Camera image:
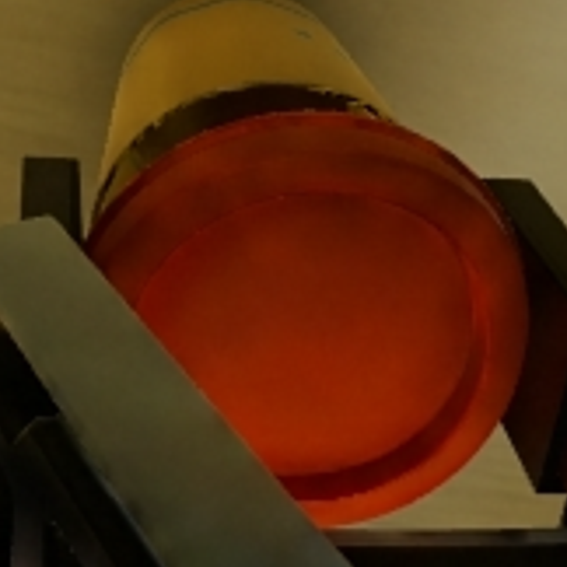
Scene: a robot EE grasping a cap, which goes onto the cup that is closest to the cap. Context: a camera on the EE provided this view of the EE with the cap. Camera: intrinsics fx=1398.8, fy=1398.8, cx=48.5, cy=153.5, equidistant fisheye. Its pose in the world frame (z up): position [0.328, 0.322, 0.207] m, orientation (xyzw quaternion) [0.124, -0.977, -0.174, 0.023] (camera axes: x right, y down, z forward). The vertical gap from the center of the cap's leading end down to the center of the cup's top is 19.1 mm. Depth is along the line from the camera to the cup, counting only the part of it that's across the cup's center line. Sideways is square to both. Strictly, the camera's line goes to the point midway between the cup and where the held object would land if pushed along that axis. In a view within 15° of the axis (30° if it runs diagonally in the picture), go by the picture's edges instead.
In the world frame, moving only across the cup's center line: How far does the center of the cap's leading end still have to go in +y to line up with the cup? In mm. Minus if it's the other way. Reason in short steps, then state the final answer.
Move right ≈ 0.2 mm, along [-0.81, -0.59, 0.00]
Move away from the camera ≈ -0.3 mm, along [-0.59, 0.81, 0.00]
y: 0.2 × -0.59 + -0.3 × 0.81 = -0.4 mm
Answer: -0.4
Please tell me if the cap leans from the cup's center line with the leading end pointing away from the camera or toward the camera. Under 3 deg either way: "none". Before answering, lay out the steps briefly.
Leading end at (297, 323)
10 mm back along its center line: (314, 372)
If it were straight, that would be at (313, 366)
The difference has a component of 7.2 px away from the camera
At about 8.09 px/mm, that's 7.2 / 8.09 = 0.9 mm
Its rear end leans asin(0.9 / 10) = 5° that way, so its leading end points toward the camera
Answer: toward
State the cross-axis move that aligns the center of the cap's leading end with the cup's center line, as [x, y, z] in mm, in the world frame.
[0.0, -0.3, 0.0]
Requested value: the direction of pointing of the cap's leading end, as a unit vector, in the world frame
[0.05, -0.08, -1.00]
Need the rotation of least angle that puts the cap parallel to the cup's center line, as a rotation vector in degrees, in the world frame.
[4, 3, 0]
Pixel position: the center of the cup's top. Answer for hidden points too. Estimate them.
(273, 250)
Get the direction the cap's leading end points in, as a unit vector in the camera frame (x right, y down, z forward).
[-0.03, -0.42, 0.91]
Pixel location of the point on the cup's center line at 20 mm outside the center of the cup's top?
(300, 324)
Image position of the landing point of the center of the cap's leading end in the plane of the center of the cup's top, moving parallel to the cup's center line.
(272, 253)
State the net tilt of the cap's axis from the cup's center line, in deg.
5
